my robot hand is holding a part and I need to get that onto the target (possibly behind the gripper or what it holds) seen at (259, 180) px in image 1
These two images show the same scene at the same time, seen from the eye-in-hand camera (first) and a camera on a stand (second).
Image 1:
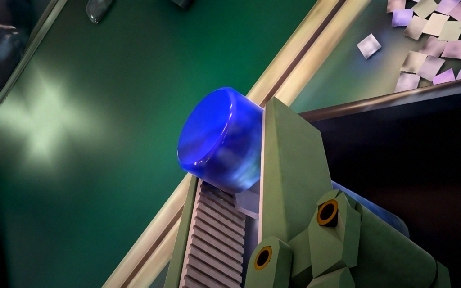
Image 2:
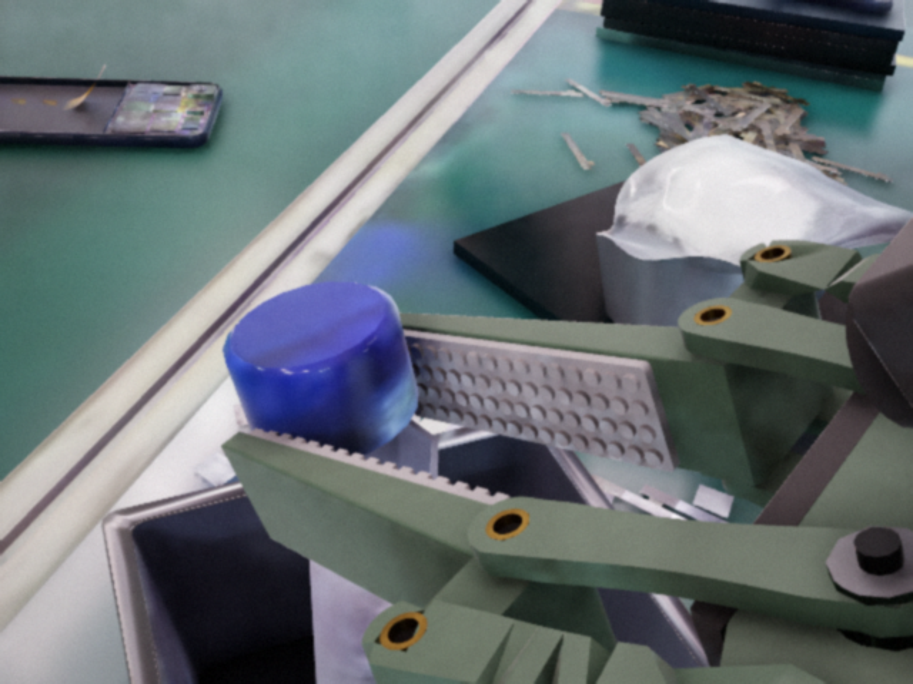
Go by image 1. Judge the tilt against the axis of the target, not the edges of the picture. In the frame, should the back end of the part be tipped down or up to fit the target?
down
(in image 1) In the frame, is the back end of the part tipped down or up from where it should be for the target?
up
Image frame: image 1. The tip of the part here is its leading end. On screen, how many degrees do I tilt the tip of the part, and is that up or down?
3°, up
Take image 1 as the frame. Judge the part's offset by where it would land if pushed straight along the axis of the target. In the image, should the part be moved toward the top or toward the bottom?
Bottom
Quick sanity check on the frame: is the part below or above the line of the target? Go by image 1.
Above
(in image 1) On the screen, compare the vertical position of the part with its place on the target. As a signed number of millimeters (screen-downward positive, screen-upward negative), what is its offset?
-8 mm
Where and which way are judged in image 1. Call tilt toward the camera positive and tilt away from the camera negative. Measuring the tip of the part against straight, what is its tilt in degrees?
+13°
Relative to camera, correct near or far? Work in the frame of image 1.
Near
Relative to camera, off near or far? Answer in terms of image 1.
Far
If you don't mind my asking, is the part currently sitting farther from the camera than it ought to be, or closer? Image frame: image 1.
farther
